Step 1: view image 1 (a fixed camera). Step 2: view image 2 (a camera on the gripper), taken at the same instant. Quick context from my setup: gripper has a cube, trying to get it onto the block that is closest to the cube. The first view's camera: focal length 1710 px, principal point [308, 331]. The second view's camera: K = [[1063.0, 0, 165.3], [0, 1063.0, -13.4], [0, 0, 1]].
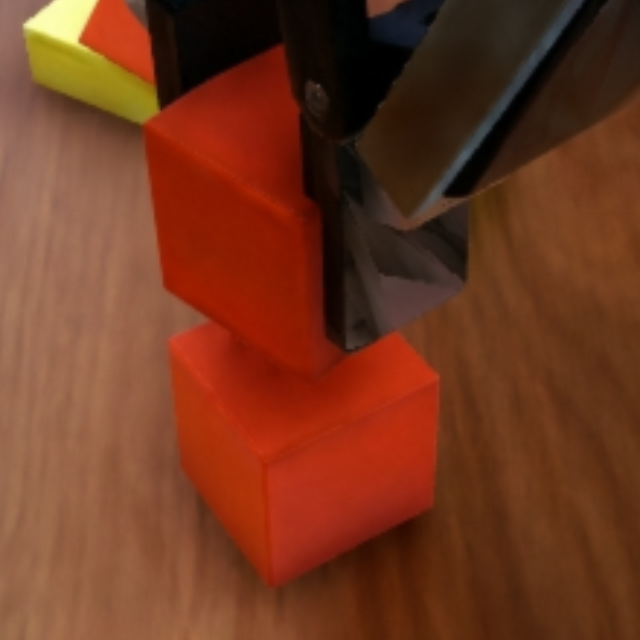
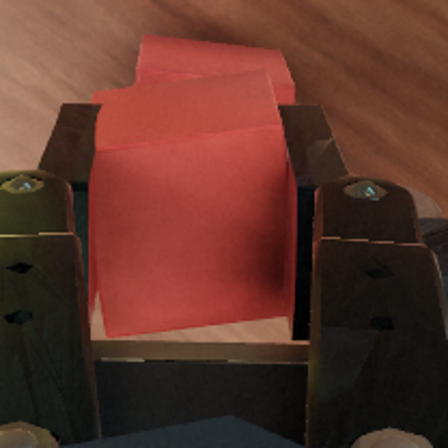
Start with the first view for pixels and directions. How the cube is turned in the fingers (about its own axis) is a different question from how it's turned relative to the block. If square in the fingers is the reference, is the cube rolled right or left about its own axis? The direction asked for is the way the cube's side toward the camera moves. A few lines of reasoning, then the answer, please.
Across its leading end, its midline runs from [233, 337] to [372, 231]
Square in the fingers, that would run from [223, 329] to [382, 239]
So it's rolled about 9° right
=> Right

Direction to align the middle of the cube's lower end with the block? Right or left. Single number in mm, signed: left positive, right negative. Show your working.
Leading end at [304, 283], block at [301, 357]
Gap along the axis ≈ 10.9 mm
Pushed straight on, it lands at [306, 337]
Its miss has a component of 6.6 px right
Scale that way ≈ 6.85 px/mm
Offset = 6.6 / 6.85 = 1.0 mm
=> 1.0

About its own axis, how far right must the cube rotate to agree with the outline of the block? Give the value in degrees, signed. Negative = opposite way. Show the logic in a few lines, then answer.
Across its leading end, its midline runs from [233, 337] to [372, 231]
Matched to the block, that would run from [217, 323] to [389, 245]
So it's rolled about 15° right
=> -15

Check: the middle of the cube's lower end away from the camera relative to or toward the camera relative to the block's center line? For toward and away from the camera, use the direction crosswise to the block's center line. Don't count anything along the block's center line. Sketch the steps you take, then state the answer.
The first view: leading end at [304, 283], block at [301, 357]
The second view: leading end at [191, 161], block at [205, 157]
Let g be the gap along the axis, d the offset away from the first view's camera, and s the offset to the right in the first view
s ≈ 1.0 mm
In the first view it looks 10.5 mm out along the axis: 0.7 g + 0.72 d = 10.5
In the second view it looks 0.5 mm out along the axis: 0.33 g - 0.62 d - 0.71 s = 0.5
Solving: g = 11.0 mm, d = 3.9 mm
=> Away

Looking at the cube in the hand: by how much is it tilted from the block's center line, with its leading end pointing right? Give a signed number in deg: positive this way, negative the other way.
1

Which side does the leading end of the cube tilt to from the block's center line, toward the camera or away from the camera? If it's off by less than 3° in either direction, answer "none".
none

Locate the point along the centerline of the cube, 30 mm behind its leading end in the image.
[296, 116]

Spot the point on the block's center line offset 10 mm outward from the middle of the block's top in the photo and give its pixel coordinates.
[299, 307]

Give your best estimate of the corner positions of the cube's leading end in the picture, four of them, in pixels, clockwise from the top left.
[160, 289], [299, 189], [449, 277], [311, 389]

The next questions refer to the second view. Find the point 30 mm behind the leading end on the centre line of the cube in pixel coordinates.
[193, 236]

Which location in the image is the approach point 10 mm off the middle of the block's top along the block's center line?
[207, 177]

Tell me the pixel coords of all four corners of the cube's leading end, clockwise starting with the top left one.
[92, 90], [267, 67], [288, 229], [118, 251]

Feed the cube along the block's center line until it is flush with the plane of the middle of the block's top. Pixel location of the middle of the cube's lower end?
[191, 140]
